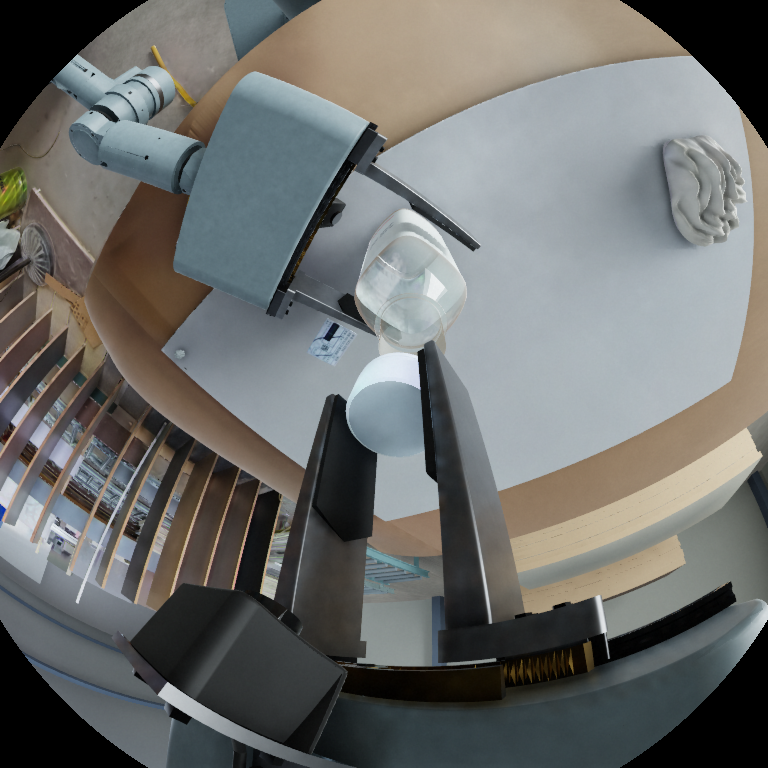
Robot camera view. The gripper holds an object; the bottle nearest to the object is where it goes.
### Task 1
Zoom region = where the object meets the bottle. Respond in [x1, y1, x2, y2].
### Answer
[310, 300, 500, 490]
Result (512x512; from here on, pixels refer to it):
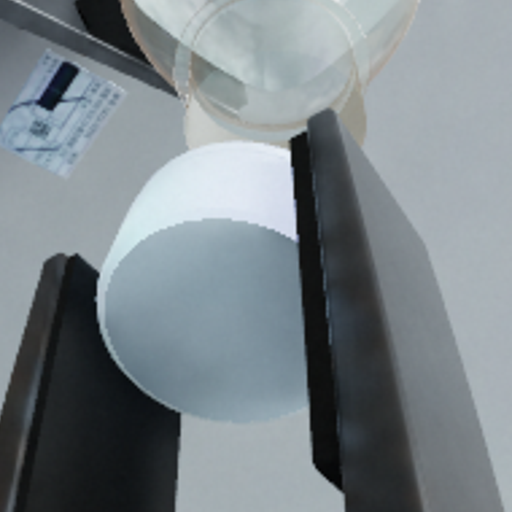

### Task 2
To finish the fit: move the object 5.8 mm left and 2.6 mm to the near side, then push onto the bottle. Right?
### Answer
Not yet. That move goes the wrong way. Tilt the object's tail end 6.8° right and 12.8° to the far side, pivoting on its leading end. Move the object 5.8 mm right and 2.6 mm to the near side. Then push it straight on.

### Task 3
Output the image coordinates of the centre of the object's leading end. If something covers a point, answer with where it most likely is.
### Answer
x=244, y=251

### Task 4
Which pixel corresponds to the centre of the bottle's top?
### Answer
x=276, y=129

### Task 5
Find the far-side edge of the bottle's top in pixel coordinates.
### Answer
x=277, y=199

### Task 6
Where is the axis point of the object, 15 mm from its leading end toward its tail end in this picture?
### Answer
x=231, y=306

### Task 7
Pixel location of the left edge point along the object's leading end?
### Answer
x=128, y=247

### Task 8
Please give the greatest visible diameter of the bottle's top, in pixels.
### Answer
182

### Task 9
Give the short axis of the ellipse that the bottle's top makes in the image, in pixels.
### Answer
148

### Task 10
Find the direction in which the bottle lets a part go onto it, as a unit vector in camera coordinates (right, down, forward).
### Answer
[0.04, -0.67, 0.74]

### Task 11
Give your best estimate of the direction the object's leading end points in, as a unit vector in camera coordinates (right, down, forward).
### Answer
[0.17, -0.49, 0.86]

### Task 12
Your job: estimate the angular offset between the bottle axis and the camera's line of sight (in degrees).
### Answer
35.4

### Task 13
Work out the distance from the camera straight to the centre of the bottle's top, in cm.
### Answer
15.1 cm

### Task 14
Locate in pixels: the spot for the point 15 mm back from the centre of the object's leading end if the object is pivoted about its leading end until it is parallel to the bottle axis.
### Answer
x=244, y=323

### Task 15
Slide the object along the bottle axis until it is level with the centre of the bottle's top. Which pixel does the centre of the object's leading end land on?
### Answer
x=244, y=141
